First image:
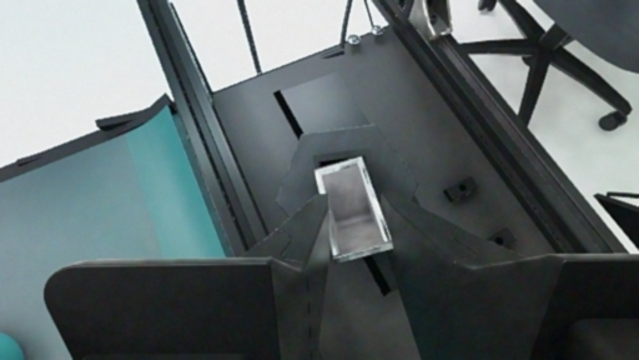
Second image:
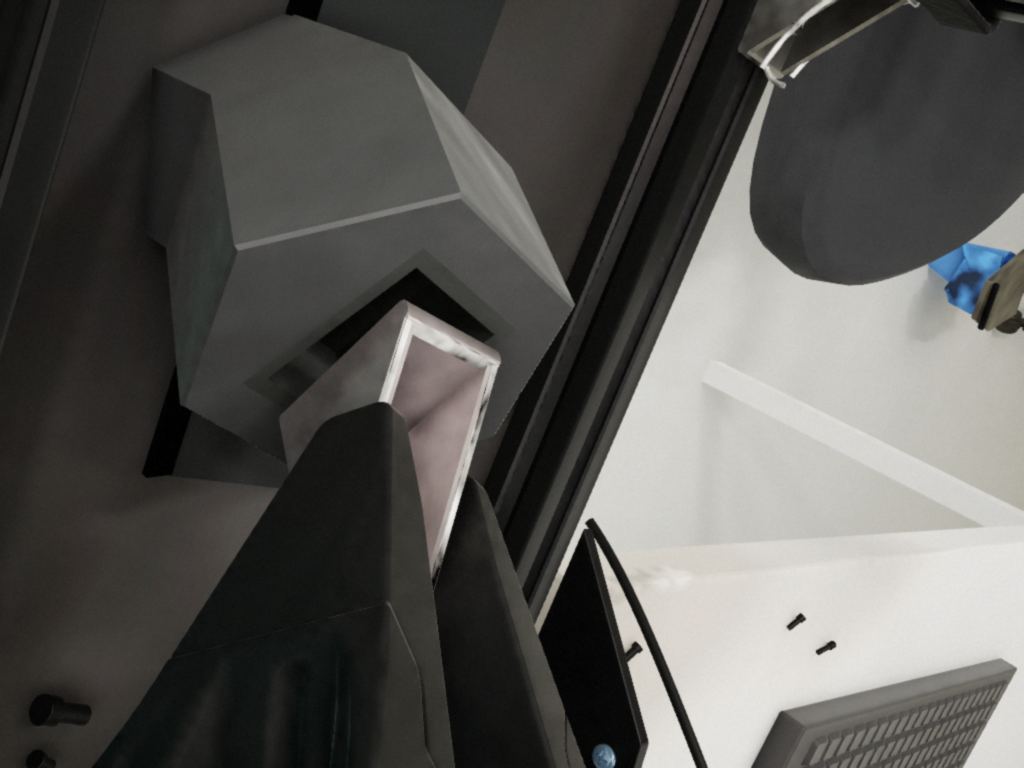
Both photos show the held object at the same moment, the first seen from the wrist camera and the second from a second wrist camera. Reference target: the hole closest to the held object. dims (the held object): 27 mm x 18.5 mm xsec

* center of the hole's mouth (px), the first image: (346, 192)
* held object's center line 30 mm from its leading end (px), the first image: (352, 215)
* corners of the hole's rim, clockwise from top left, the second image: (266, 378), (416, 267), (494, 334), (354, 433)
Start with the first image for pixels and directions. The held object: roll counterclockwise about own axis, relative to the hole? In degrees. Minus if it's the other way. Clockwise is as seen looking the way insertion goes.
9
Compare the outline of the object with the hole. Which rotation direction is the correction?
Clockwise
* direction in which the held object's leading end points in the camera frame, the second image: [-0.28, -0.72, 0.64]
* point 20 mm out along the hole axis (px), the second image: (411, 460)
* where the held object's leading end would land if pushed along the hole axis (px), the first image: (346, 192)
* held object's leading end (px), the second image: (388, 382)
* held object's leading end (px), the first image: (346, 195)
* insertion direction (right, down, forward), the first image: [0.04, -0.16, 0.99]
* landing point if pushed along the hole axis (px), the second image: (381, 357)
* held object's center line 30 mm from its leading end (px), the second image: (436, 553)
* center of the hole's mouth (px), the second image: (383, 356)
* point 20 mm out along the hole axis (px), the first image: (349, 203)
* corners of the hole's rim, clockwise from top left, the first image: (318, 161), (366, 155), (373, 222), (327, 227)
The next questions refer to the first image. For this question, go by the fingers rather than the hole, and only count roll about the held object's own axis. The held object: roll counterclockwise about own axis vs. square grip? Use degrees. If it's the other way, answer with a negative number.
15
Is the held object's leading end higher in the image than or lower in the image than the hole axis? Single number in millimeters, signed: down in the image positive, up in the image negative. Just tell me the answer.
0.2
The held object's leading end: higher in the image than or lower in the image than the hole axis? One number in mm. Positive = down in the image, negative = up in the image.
0.2
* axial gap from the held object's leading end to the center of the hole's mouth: 5.2 mm
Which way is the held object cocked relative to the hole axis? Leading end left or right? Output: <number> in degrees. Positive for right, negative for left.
0
